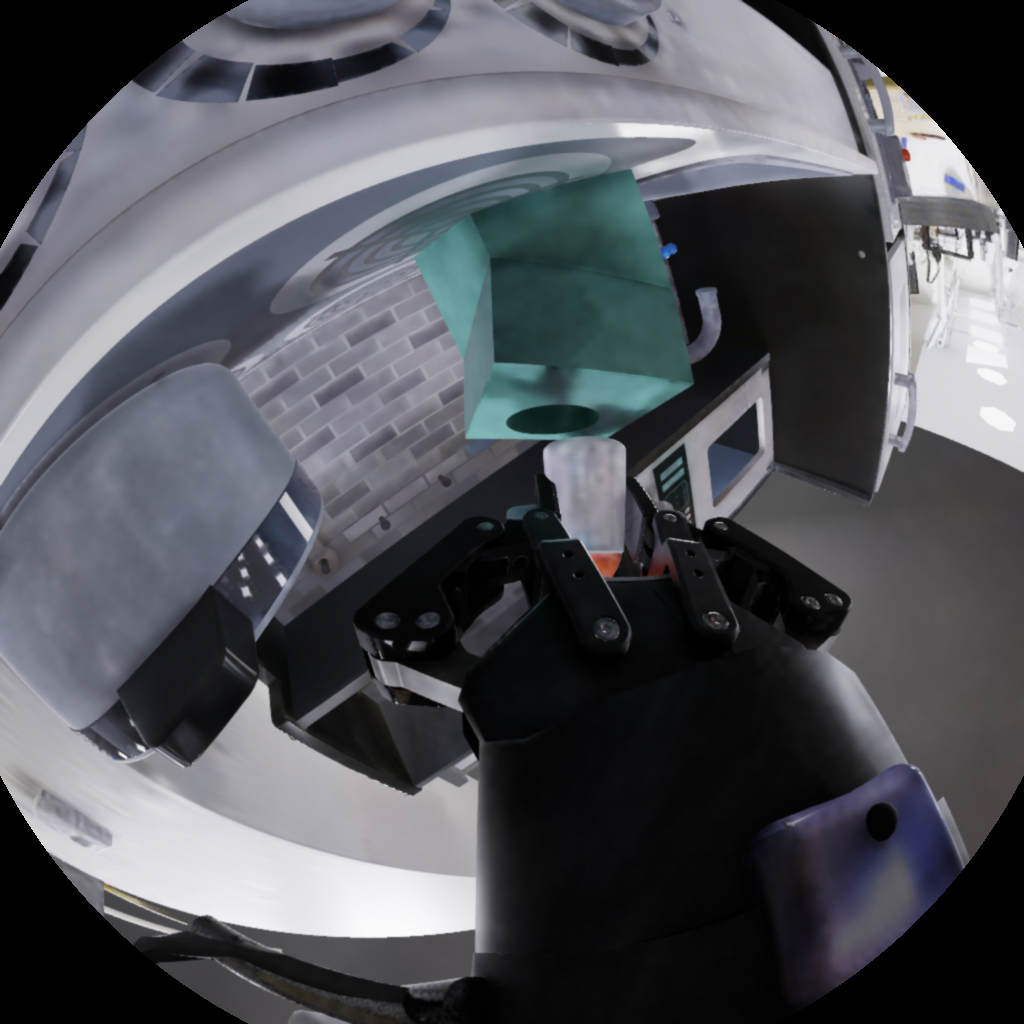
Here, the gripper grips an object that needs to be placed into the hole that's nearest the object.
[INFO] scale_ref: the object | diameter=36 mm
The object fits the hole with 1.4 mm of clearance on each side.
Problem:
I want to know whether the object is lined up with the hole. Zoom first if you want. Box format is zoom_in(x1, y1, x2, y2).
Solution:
zoom_in(420, 320, 660, 560)
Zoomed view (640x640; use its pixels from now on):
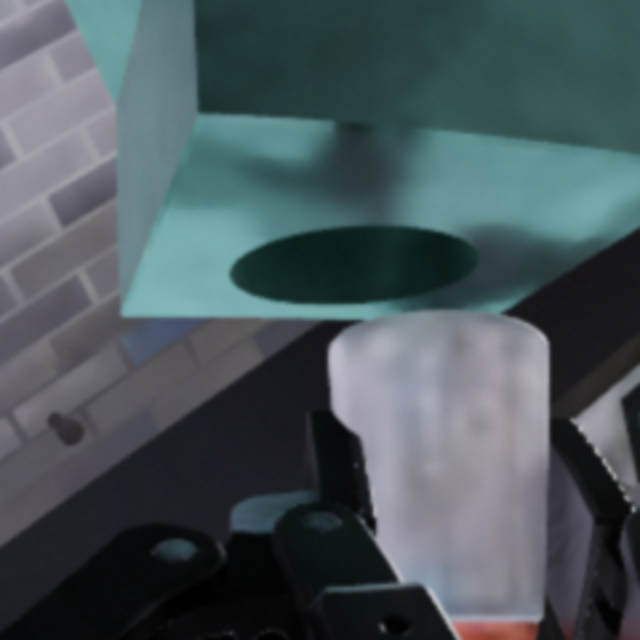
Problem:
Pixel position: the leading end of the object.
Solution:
[438, 339]
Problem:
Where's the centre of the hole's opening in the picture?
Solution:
[354, 269]
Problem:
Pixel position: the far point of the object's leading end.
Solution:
[436, 367]
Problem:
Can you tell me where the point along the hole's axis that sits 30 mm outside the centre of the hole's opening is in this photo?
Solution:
[368, 460]
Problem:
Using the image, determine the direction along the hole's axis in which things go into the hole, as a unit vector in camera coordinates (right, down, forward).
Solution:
[-0.05, -0.99, 0.09]
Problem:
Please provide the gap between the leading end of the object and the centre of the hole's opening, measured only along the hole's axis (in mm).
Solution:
9.5 mm
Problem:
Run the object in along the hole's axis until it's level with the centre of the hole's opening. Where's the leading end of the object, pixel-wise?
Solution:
[432, 283]
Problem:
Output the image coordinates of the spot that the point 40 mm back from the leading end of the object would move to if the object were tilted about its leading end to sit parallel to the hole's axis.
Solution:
[456, 586]
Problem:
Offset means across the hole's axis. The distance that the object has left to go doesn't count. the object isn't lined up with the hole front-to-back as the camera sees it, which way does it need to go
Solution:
forward, toward the camera
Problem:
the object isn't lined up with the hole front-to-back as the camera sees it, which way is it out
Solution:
back, away from the camera
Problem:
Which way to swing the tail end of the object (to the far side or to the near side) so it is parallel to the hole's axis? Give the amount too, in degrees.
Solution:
Far side, 2°
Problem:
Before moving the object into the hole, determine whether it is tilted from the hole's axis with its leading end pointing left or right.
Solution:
Right
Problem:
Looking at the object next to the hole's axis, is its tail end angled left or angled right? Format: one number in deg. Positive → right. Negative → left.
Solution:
-3
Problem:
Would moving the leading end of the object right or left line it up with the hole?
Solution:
Left
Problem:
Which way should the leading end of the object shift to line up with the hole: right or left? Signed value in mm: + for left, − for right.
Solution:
12.3
